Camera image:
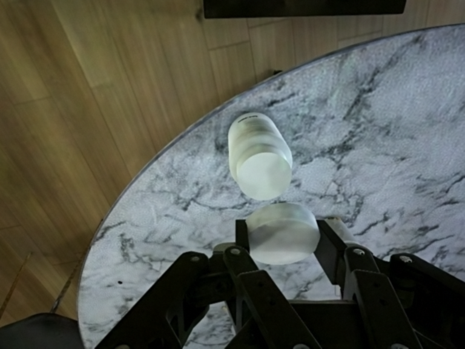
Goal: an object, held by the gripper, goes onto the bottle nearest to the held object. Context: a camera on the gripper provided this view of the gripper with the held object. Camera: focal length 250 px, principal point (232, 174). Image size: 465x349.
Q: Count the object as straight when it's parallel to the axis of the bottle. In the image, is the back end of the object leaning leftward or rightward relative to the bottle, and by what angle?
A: Leftward, 4°

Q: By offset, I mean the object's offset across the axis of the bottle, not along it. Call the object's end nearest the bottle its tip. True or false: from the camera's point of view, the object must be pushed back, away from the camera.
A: False

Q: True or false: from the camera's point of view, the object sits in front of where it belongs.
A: False

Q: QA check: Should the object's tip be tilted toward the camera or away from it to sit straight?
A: The tip should be tilted 10° away from the camera.

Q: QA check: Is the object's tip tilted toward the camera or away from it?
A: The tip is tilted 10° toward the camera.
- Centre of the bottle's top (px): (264, 177)
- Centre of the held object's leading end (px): (279, 227)
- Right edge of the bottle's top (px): (291, 169)
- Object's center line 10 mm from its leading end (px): (281, 240)
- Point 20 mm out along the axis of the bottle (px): (268, 191)
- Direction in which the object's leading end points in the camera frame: [-0.01, -0.63, 0.78]
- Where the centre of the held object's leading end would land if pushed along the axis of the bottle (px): (270, 197)
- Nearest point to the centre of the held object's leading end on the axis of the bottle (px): (273, 205)
